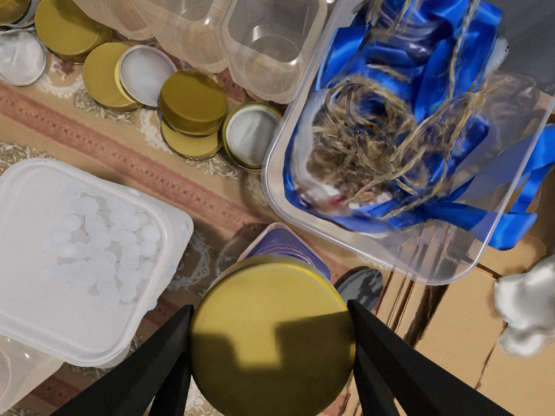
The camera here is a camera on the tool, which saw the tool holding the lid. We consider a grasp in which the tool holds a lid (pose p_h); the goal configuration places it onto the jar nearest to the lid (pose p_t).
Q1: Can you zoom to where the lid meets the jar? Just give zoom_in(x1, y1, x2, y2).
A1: zoom_in(170, 120, 440, 390)
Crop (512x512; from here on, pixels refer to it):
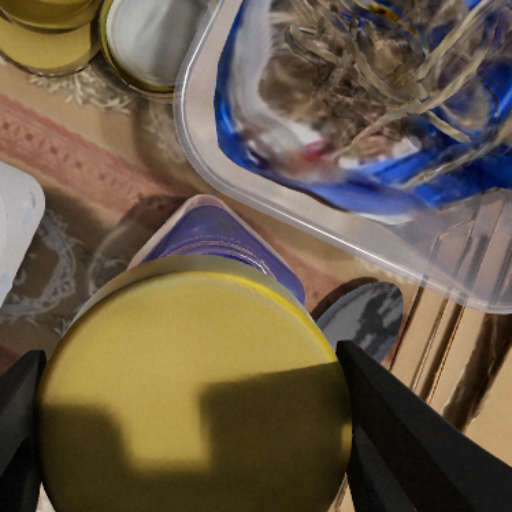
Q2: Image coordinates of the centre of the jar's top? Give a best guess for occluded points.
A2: (212, 320)
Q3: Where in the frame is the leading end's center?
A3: (193, 391)
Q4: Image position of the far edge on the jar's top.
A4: (218, 393)
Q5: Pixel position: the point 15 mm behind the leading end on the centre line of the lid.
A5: (193, 431)
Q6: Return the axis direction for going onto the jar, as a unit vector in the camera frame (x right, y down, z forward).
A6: [-0.03, -0.03, 1.00]
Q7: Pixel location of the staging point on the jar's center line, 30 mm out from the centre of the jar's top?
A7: (216, 352)
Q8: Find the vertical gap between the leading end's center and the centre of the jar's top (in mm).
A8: 78.3 mm
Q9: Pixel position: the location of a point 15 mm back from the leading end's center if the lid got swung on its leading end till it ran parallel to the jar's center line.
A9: (193, 429)
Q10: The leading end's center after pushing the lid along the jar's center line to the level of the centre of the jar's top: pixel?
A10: (191, 292)
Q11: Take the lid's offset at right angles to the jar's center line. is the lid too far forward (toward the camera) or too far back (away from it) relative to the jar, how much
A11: too far forward, 10.8 mm
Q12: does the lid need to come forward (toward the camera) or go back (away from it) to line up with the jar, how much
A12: back, 10.8 mm
